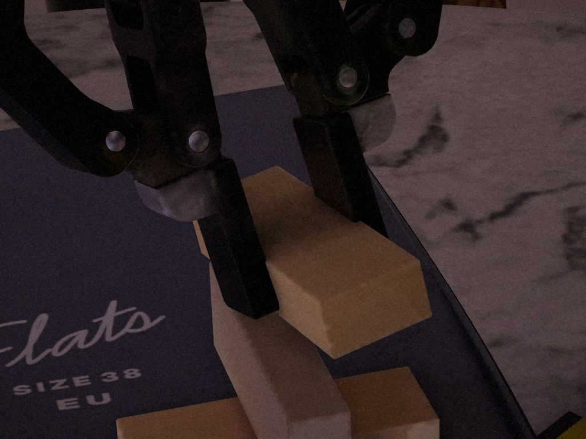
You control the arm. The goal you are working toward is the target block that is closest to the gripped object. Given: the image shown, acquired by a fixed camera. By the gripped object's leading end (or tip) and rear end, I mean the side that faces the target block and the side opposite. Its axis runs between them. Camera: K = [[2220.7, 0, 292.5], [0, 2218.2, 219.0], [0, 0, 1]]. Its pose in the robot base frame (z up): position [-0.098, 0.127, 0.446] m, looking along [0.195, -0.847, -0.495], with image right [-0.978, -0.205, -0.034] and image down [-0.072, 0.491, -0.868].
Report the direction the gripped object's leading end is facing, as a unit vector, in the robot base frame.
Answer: [-0.20, 0.03, -0.98]
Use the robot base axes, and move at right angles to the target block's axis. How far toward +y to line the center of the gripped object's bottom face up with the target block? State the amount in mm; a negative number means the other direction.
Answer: -0.2
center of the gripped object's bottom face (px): (311, 283)
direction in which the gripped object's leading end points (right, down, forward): [0.23, 0.88, 0.42]
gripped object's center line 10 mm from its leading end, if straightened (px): (309, 246)
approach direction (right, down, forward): [0.03, 0.87, 0.49]
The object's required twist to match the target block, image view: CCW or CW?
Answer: CW
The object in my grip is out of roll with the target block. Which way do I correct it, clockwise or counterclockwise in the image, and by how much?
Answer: Clockwise, by 10°.
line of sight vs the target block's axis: 57°
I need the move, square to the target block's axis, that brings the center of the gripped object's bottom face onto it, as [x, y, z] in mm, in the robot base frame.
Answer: [9.1, -0.2, 0.0]
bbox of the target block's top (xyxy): [213, 254, 345, 418]
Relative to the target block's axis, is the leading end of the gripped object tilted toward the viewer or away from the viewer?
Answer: toward
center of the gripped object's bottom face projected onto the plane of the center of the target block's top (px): (312, 335)
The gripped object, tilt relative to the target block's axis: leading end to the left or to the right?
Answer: right
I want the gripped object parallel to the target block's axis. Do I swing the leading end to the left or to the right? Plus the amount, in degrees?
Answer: 11° left
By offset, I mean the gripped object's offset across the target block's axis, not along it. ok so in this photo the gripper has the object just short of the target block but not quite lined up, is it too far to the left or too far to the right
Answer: too far to the right
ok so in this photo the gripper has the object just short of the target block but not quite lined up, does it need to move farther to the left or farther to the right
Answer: farther to the left
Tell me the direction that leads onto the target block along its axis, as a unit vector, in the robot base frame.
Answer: [0.00, 0.00, -1.00]
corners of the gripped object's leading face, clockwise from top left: (201, 253), (290, 216), (433, 316), (334, 360)
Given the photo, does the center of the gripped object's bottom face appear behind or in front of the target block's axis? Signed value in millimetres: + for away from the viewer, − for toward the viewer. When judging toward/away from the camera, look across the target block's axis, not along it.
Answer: -2.3
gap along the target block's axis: 14.4 mm
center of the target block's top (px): (275, 331)
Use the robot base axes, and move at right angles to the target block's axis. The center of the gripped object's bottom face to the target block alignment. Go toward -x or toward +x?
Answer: +x
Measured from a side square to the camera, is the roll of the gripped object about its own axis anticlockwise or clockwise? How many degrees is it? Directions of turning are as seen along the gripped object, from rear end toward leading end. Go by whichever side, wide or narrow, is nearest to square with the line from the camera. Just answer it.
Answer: 20° anticlockwise
